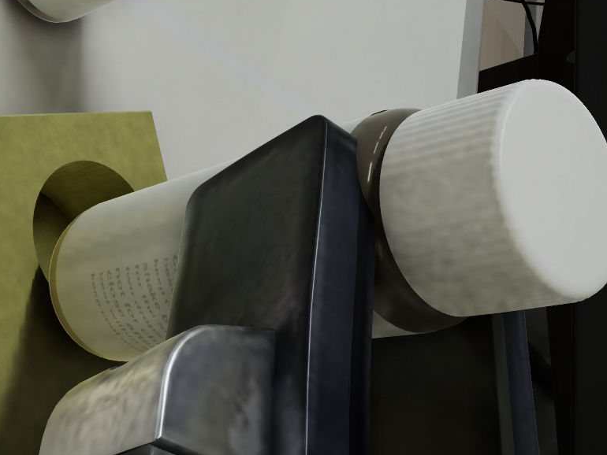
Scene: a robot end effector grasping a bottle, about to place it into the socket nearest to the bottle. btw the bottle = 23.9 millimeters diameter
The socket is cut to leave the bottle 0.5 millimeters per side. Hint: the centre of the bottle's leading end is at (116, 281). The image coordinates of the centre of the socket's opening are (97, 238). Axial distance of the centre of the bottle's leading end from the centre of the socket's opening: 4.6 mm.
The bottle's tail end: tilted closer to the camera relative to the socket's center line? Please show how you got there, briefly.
Leading end at (116, 281)
50 mm back along its center line: (352, 231)
If it were straight, that would be at (407, 212)
The difference has a component of 47.3 px closer to the camera
At about 4.1 px/mm, that's 47.3 / 4.1 = 11.5 mm
Its tail end leans asin(11.5 / 50) = 13° that way, so its leading end points farther from the camera
=> yes

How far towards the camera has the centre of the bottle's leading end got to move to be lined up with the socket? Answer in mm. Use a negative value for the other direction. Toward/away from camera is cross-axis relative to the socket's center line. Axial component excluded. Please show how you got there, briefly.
Leading end at (116, 281), socket at (97, 238)
Gap along the axis ≈ 4.6 mm
Pushed straight in, it lands at (94, 286)
Its miss has a component of 14.0 px closer to the camera
Scale that way ≈ 4.78 px/mm
Offset = 14.0 / 4.78 = 2.9 mm
=> -2.9
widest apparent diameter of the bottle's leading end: 156 px
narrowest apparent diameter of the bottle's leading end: 135 px
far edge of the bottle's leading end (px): (178, 264)
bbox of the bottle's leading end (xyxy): [44, 205, 180, 360]
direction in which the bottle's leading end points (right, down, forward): [-0.68, 0.20, 0.71]
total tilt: 13°
